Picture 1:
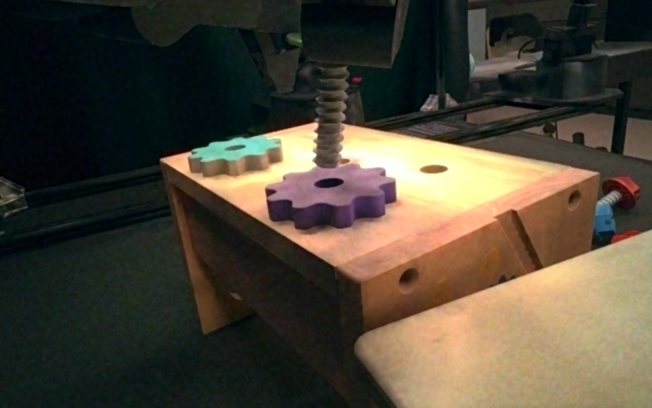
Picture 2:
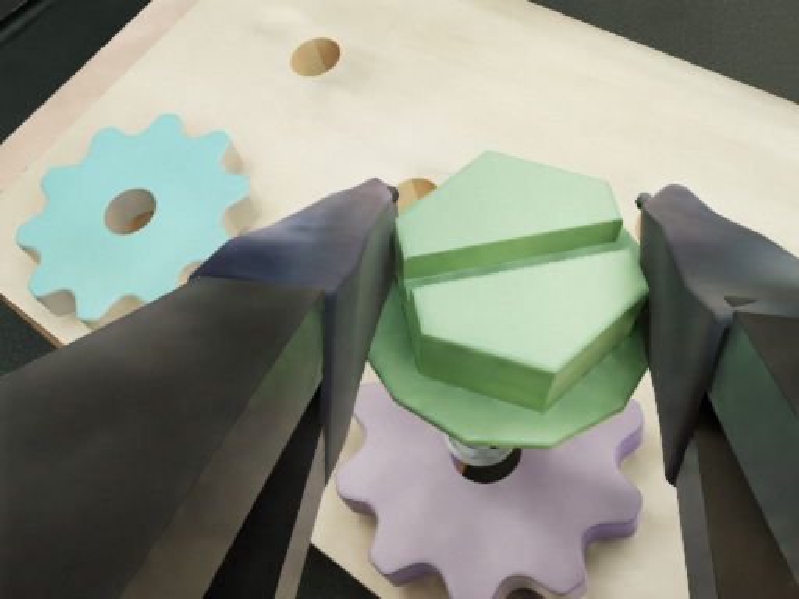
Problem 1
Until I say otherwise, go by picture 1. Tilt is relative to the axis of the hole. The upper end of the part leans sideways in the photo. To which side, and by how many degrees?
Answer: Right, 10°

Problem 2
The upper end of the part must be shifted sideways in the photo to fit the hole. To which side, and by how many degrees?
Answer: Left, 10°

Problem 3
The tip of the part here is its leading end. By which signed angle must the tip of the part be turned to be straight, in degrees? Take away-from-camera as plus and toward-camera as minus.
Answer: -6°
